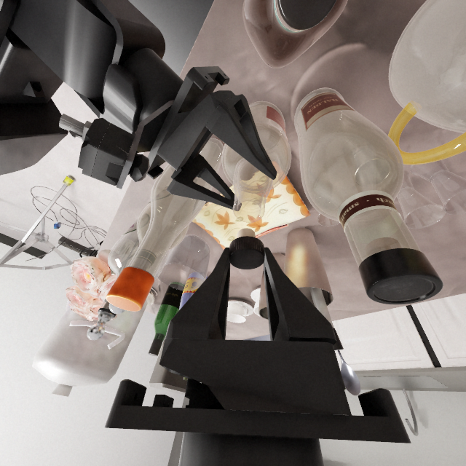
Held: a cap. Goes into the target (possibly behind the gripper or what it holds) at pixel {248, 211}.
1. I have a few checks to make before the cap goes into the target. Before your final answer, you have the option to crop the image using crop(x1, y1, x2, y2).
crop(190, 180, 290, 280)
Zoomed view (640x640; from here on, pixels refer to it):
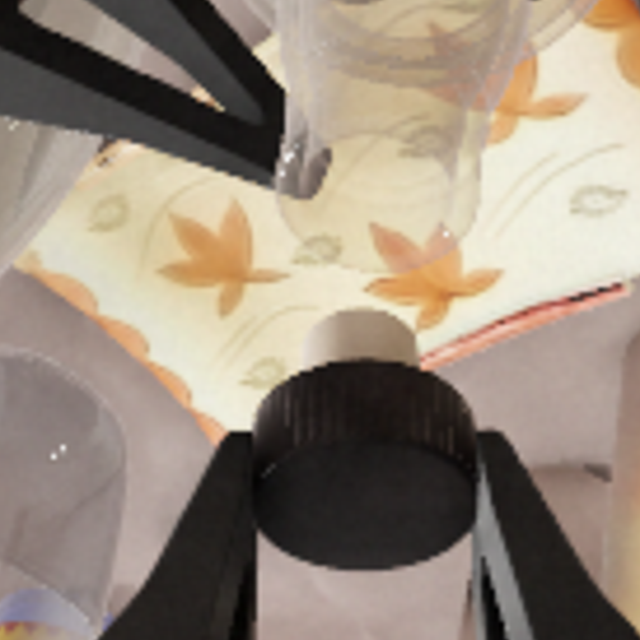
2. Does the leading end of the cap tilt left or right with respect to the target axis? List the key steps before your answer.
Leading end at (360, 343)
20 mm back along its center line: (363, 462)
If it were straight, that would be at (344, 459)
The difference has a component of 19.5 px right
At about 8.19 px/mm, that's 19.5 / 8.19 = 2.4 mm
Its tail end leans asin(2.4 / 20) = 7° that way, so its leading end points left
Final answer: left
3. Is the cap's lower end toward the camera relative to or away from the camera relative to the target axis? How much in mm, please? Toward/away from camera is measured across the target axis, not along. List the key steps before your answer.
Leading end at (360, 343), target at (375, 200)
Gap along the axis ≈ 26.4 mm
Pushed straight in, it lands at (378, 216)
Its miss has a component of 14.6 px away from the camera
Scale that way ≈ 5.2 px/mm
Offset = 14.6 / 5.2 = 2.8 mm
Final answer: 2.8 mm away
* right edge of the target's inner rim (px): (453, 211)
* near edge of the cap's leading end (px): (366, 303)
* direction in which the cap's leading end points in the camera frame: [0.03, -0.73, 0.68]
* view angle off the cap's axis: 47 deg
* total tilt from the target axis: 7 deg
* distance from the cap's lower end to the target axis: 2.9 mm
